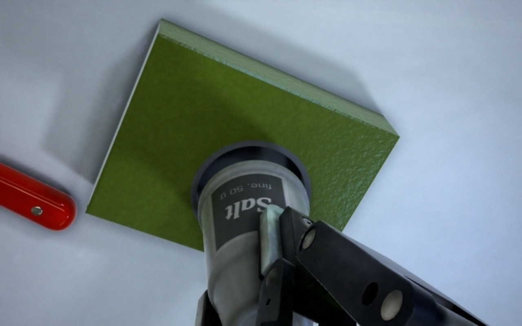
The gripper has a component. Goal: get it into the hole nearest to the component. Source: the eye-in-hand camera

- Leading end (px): [253, 207]
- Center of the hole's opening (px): [251, 195]
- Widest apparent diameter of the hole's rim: 109 px
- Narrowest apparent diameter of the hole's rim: 94 px
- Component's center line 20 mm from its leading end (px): [257, 235]
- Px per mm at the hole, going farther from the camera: 2.0
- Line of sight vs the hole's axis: 30 degrees
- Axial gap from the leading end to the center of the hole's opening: 0.0114 m
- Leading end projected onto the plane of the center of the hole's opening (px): [250, 193]
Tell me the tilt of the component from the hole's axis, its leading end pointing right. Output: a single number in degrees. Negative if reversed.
+1
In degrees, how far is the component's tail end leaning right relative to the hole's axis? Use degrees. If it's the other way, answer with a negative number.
-1
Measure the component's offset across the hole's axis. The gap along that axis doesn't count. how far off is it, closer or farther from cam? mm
closer, 1.0 mm
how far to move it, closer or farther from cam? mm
farther, 1.0 mm
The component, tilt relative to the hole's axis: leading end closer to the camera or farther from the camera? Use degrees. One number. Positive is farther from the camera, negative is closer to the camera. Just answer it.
-2
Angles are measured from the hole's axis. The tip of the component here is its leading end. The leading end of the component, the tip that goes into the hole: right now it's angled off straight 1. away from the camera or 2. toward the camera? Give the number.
2
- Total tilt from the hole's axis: 3 degrees
